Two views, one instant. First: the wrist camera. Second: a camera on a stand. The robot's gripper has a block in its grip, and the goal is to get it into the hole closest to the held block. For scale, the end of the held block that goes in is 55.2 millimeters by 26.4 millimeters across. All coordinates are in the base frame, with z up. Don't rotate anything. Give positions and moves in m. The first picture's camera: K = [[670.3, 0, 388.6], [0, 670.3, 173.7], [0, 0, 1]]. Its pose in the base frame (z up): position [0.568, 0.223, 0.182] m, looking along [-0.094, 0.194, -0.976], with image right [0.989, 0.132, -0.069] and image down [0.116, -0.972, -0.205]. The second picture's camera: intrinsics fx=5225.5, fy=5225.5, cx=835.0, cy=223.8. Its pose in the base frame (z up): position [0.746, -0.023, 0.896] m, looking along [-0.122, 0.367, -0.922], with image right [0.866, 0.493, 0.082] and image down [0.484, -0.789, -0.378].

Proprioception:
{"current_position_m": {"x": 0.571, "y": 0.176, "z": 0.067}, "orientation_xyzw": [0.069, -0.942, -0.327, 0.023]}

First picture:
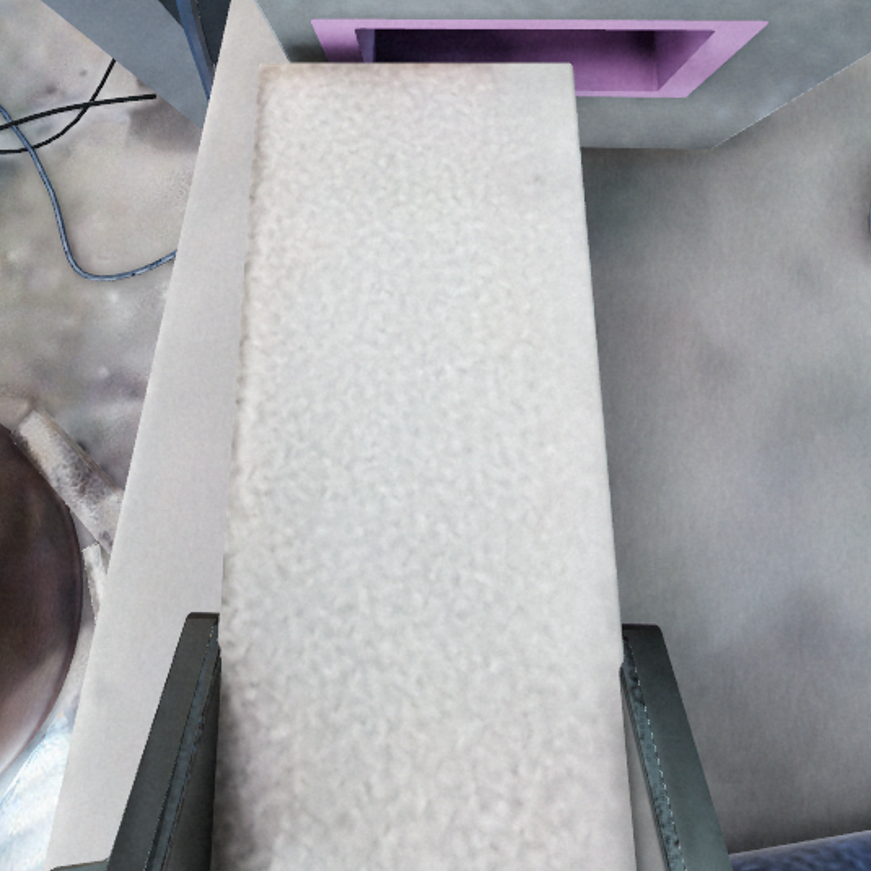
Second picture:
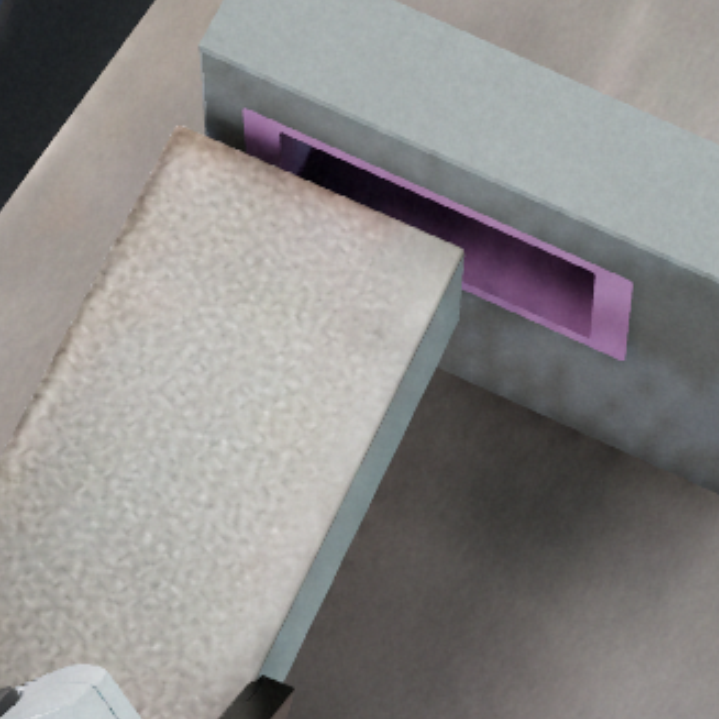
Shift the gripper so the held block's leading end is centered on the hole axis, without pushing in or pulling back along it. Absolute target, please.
{"x": 0.590, "y": 0.178, "z": 0.069}
